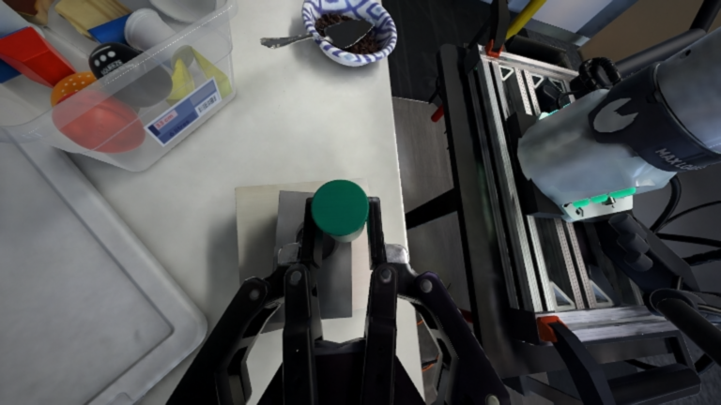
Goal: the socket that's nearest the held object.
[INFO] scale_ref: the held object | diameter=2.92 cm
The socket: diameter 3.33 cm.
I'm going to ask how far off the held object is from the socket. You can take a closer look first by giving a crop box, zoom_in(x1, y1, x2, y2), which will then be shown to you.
zoom_in(260, 150, 430, 320)
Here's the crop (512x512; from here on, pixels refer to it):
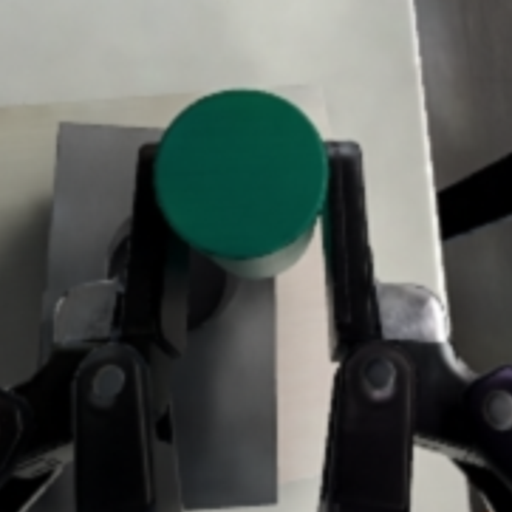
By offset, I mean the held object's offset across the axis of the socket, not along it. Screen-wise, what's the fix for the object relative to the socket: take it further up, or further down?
Take it further down on the screen.
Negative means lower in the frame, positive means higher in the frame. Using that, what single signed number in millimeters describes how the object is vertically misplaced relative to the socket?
+11 mm
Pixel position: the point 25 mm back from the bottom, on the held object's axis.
(252, 204)
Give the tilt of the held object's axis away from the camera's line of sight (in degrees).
8
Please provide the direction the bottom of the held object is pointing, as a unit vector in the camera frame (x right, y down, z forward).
[-0.02, 0.23, 0.97]
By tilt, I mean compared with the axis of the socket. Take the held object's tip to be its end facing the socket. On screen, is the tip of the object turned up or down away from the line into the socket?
up
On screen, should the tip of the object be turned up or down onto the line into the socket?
down
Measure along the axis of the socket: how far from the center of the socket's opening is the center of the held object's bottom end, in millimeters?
Unclear from nearly end-on: probably 0 to 13 mm. A side view would settle it.
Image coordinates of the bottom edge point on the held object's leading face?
(256, 278)
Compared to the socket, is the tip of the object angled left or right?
Right.
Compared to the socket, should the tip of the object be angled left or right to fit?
Left.
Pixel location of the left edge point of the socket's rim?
(105, 262)
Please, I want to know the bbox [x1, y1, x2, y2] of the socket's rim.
[105, 199, 241, 333]
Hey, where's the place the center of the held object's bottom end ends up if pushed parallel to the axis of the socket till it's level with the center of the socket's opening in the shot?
(253, 224)
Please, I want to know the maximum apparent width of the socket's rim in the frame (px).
137
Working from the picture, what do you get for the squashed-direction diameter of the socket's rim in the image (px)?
133
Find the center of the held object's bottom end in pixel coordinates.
(257, 220)
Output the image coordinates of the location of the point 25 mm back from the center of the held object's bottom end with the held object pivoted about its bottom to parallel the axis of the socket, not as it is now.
(278, 198)
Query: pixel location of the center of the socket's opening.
(175, 264)
